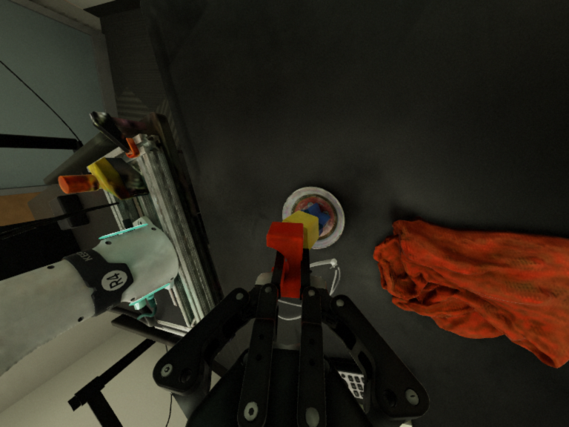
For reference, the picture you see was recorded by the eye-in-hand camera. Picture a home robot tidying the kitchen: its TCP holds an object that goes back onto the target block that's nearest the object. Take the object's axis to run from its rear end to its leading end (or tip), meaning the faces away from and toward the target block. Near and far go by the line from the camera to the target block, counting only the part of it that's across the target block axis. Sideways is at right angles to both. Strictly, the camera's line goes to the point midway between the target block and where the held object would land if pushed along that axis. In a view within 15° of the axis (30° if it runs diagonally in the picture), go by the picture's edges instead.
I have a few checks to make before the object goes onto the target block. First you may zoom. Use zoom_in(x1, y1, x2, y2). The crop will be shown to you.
zoom_in(230, 200, 330, 300)
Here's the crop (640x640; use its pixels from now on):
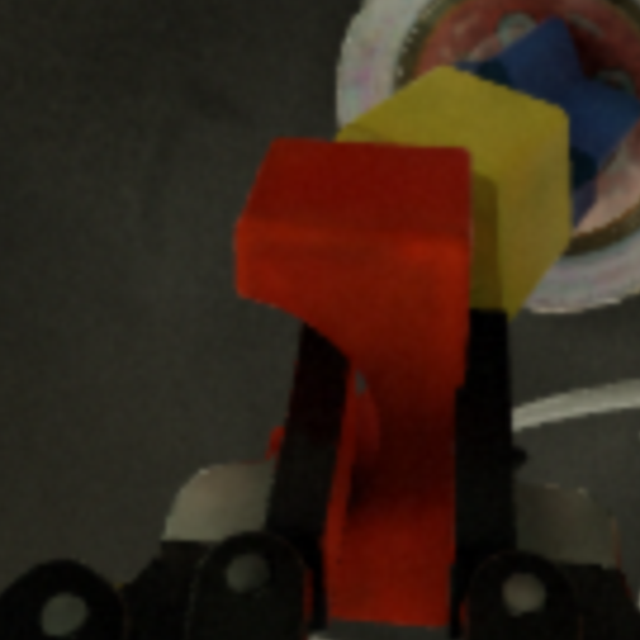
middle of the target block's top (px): (391, 248)
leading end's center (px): (366, 321)
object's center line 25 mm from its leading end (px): (351, 419)
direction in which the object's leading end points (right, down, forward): [0.10, -0.34, 0.94]
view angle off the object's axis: 31°
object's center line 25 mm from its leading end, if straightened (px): (290, 400)
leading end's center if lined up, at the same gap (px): (369, 270)
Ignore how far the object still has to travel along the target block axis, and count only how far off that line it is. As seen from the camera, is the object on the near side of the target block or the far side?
far
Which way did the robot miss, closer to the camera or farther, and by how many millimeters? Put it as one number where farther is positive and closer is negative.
+7.0 mm
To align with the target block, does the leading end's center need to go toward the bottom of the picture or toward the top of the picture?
up
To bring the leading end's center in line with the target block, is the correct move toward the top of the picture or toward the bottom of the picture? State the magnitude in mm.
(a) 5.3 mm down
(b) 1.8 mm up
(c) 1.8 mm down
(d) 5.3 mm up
d
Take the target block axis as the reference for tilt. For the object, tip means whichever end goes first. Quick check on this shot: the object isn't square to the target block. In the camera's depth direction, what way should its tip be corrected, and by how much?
Toward the camera, 10°
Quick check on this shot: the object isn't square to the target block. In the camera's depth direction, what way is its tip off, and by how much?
Away from the camera, 10°
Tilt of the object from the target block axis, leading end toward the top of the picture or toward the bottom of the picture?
up
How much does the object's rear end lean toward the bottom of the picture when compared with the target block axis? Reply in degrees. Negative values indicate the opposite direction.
+17
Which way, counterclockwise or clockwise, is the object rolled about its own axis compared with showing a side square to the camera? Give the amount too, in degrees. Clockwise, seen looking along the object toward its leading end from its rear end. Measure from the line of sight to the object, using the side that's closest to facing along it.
counterclockwise, 7°
